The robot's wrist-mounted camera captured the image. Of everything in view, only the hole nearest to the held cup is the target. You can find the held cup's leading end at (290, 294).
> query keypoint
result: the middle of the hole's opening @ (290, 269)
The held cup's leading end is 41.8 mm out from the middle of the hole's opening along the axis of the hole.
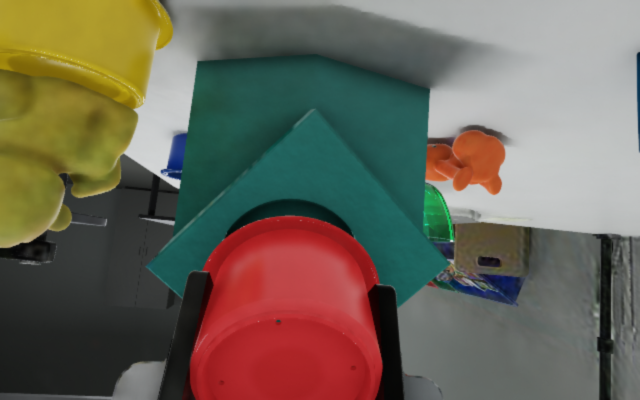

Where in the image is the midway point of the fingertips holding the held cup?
(293, 275)
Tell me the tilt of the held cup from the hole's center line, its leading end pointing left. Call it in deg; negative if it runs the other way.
-1
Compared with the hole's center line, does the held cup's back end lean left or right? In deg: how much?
left, 1 degree
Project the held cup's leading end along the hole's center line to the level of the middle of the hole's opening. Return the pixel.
(290, 255)
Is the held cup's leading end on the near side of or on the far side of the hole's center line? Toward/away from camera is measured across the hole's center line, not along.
near side
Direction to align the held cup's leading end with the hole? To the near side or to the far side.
far side
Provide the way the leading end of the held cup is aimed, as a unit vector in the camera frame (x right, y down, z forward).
[-0.05, -0.37, 0.93]
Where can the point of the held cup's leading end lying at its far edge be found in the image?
(290, 361)
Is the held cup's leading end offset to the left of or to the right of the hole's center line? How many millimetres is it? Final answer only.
right, 0.2 mm
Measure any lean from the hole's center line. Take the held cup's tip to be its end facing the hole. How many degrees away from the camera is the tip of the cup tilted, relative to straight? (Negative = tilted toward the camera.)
-9°
